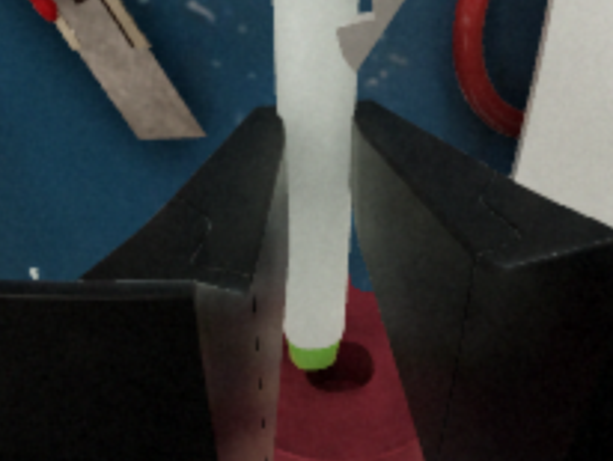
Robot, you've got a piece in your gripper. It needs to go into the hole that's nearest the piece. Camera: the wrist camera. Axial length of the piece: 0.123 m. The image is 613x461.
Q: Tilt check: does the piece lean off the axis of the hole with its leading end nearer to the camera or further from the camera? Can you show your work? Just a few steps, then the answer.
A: If it were straight, the piece would be seen about 42° from end-on
It's seen about 35° from end-on
Its back end leans 42 - 35 = 7° nearer to the camera, so its leading end points further from the camera
Final answer: further
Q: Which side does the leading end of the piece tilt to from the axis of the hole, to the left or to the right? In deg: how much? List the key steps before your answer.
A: Leading end at (312, 354)
50 mm back along its center line: (315, 171)
If it were straight, that would be at (307, 147)
The difference has a component of 7.9 px to the right
At about 6.24 px/mm, that's 7.9 / 6.24 = 1.3 mm
Its back end leans asin(1.3 / 50) = 1° that way, so its leading end points to the left
Final answer: left, 1 degree
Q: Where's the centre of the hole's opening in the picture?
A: (338, 365)
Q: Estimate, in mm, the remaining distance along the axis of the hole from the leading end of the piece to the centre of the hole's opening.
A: 4.2 mm
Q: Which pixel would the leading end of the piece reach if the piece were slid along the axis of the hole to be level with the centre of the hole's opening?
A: (313, 367)
